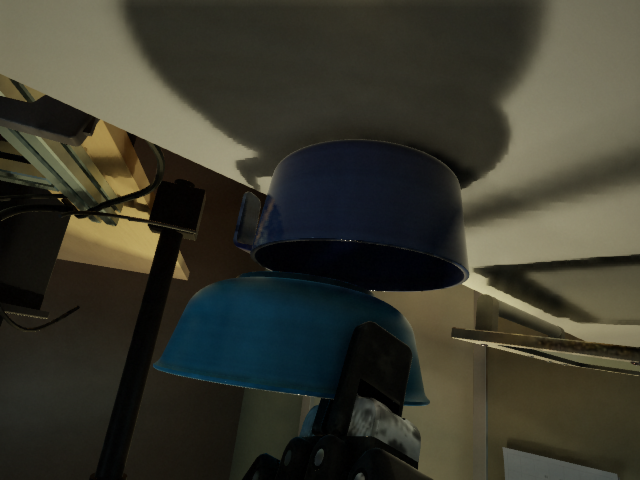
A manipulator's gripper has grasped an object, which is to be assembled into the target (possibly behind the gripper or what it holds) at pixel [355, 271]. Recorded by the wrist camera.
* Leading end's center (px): (305, 289)
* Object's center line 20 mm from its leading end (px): (299, 331)
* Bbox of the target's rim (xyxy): [255, 240, 463, 291]
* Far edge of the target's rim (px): (349, 288)
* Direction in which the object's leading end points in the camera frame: [0.13, -0.94, 0.32]
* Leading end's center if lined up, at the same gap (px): (353, 297)
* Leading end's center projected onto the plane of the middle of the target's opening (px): (309, 262)
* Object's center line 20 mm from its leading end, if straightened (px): (300, 332)
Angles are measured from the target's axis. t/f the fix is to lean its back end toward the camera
false
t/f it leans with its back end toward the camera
true
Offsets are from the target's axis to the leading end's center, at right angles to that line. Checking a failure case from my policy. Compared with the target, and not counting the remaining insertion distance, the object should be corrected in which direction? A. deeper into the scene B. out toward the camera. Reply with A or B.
A
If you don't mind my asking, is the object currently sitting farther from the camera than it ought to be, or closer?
closer
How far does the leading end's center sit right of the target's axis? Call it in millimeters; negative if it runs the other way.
-23.6
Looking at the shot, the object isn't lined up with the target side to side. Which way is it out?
Left
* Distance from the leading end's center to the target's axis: 25.1 mm
